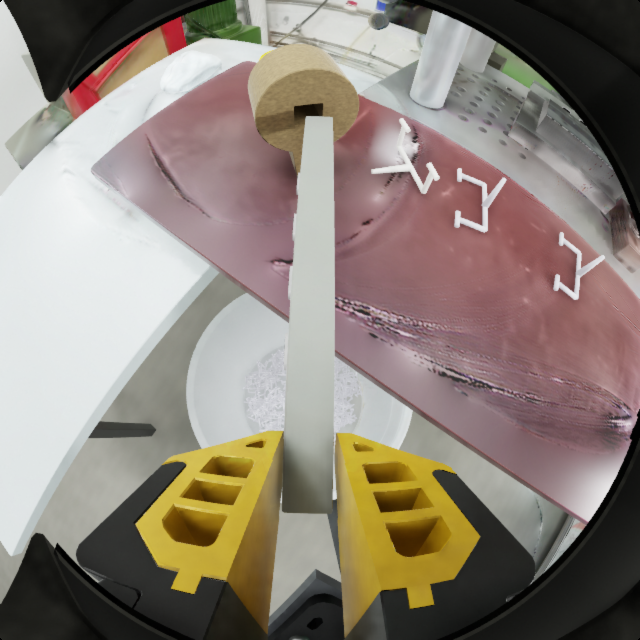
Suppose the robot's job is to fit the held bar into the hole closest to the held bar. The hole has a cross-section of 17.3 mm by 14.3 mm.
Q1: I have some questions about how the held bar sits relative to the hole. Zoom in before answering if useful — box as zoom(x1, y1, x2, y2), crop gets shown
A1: zoom(270, 70, 370, 170)
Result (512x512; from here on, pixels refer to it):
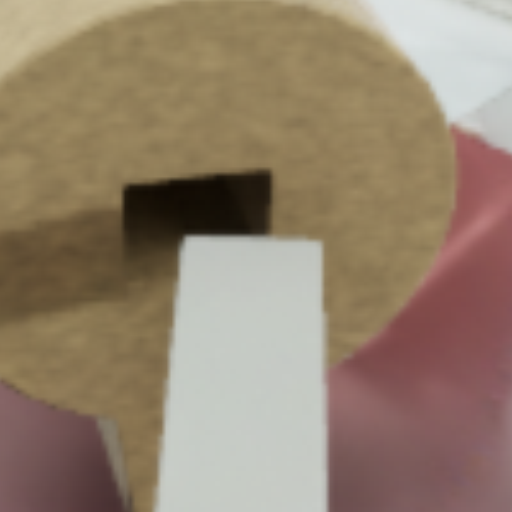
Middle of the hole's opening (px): (197, 225)
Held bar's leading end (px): (250, 278)
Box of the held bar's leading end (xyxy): [182, 233, 322, 324]
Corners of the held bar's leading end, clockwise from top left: (182, 233), (322, 238), (315, 324), (182, 319)
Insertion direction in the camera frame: [-0.25, -0.92, 0.29]
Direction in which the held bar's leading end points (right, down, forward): [0.02, -0.93, 0.37]
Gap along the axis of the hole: 13.0 mm
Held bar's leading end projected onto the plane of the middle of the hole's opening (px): (222, 219)
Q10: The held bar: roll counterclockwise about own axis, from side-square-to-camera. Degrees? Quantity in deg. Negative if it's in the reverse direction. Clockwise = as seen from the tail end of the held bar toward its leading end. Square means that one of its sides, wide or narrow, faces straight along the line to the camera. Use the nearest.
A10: 0
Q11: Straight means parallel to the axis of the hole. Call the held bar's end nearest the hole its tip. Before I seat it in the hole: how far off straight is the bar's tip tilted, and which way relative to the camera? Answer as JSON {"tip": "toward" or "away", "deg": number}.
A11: {"tip": "away", "deg": 9}
